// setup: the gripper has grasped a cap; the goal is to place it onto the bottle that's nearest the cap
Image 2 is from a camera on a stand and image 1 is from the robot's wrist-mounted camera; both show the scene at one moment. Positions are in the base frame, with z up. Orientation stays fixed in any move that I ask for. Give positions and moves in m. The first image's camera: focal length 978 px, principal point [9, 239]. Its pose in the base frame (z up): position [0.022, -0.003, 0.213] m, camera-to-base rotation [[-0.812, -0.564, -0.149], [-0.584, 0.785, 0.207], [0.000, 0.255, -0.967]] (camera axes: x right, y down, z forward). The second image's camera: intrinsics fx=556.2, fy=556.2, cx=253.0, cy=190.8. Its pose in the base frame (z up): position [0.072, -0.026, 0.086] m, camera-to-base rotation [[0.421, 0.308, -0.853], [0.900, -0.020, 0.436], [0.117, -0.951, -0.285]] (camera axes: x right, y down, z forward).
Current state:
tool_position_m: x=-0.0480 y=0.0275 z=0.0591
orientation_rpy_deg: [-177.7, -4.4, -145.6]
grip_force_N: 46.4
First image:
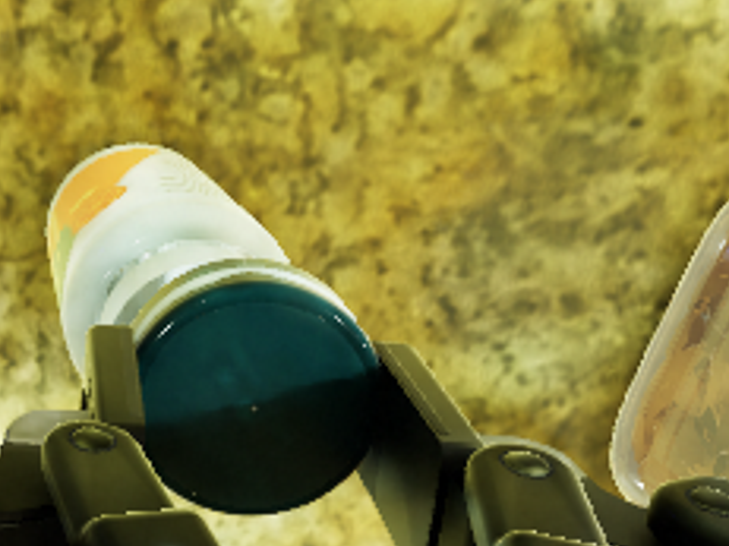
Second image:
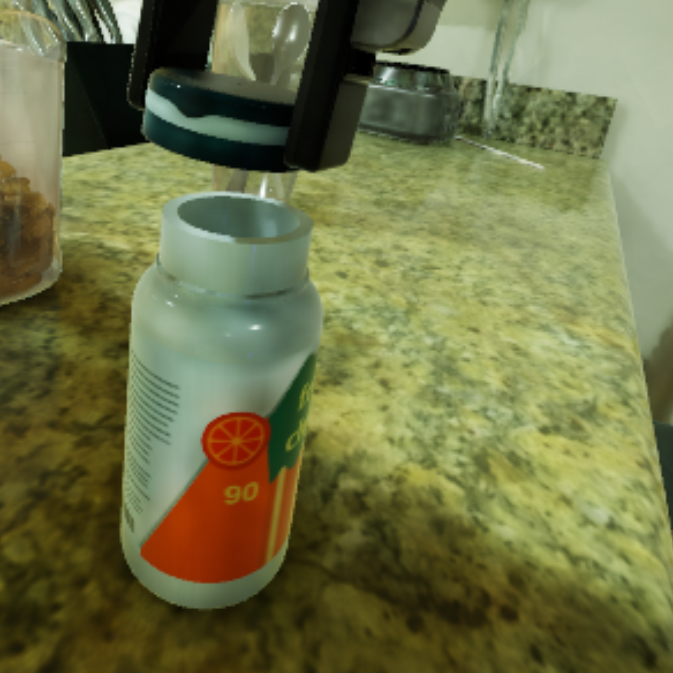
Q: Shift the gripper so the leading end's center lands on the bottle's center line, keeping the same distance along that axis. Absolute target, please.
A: x=-0.0495 y=0.0332 z=0.0591
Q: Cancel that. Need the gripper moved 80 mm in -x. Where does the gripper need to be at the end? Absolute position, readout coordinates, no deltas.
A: x=-0.1280 y=0.0275 z=0.0591
